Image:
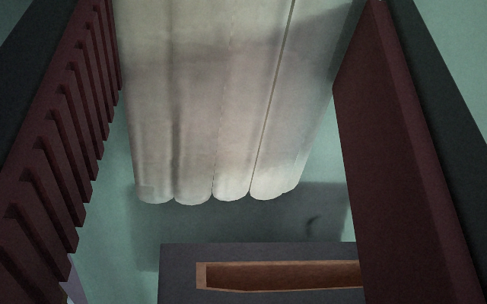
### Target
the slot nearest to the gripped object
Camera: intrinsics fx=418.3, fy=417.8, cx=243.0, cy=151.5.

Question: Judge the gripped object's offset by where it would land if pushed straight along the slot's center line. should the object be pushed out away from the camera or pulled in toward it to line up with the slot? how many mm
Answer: pulled in toward the camera, 13 mm
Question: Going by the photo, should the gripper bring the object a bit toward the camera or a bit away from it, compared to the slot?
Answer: A bit toward the camera, 13 mm.
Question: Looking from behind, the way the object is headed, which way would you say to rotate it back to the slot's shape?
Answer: Clockwise.
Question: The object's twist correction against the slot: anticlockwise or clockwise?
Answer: The twist correction is clockwise.
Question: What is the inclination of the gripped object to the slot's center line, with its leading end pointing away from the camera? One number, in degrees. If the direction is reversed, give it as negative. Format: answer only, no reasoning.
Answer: 3
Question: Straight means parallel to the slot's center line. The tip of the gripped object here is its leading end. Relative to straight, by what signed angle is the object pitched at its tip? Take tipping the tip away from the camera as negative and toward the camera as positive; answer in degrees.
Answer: -3°
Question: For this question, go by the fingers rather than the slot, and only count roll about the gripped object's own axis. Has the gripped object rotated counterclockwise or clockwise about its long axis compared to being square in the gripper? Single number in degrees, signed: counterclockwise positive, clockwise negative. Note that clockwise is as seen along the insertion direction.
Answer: 8
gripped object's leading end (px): (217, 196)
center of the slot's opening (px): (294, 275)
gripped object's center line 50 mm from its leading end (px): (236, 54)
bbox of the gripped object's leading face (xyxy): [145, 187, 283, 205]
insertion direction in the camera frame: [-0.13, 0.66, 0.74]
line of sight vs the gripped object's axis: 33 degrees
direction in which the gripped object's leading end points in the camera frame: [-0.12, 0.63, 0.77]
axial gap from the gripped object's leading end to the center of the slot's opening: 6 mm
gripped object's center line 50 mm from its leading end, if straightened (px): (239, 47)
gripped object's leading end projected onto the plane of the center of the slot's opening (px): (215, 209)
